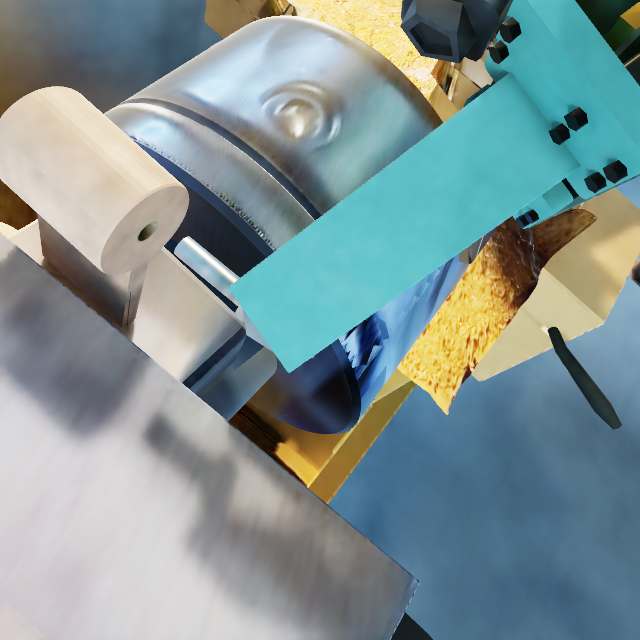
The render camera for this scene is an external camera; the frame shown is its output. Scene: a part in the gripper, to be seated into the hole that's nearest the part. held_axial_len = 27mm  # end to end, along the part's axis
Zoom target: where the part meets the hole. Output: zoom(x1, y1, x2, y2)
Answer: zoom(90, 150, 270, 330)
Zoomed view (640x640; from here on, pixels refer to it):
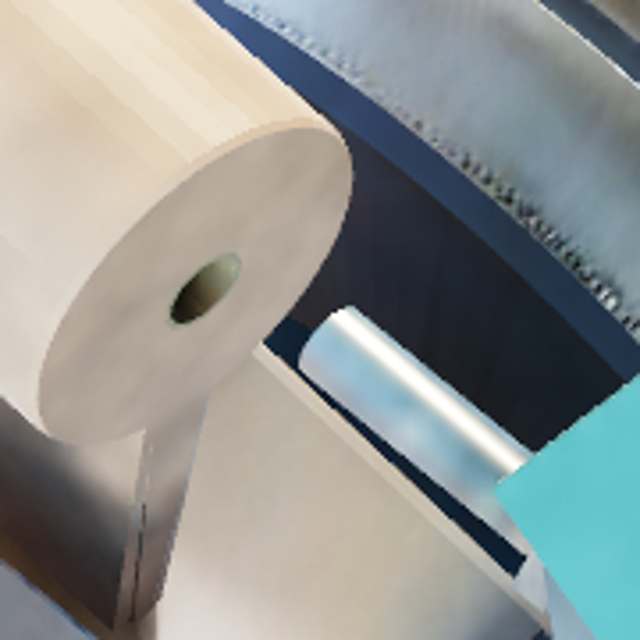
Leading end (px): (327, 339)
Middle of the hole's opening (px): (204, 291)
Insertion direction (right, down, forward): [-0.75, -0.67, 0.04]
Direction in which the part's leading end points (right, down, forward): [-0.77, -0.63, 0.04]

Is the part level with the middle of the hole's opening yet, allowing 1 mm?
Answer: No
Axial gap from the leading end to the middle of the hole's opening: 1.22 cm
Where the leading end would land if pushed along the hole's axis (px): (203, 228)
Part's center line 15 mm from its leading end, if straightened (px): (481, 477)
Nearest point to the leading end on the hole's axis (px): (321, 396)

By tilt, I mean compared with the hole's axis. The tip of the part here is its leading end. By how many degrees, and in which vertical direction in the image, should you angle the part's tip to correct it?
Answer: 3° up

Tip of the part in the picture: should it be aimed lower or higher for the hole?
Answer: higher

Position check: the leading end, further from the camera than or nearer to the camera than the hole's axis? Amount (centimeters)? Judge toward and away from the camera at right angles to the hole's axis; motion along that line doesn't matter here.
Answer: Nearer, 0.75 cm

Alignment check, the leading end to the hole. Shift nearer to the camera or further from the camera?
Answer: Further
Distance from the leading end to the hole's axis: 0.83 cm
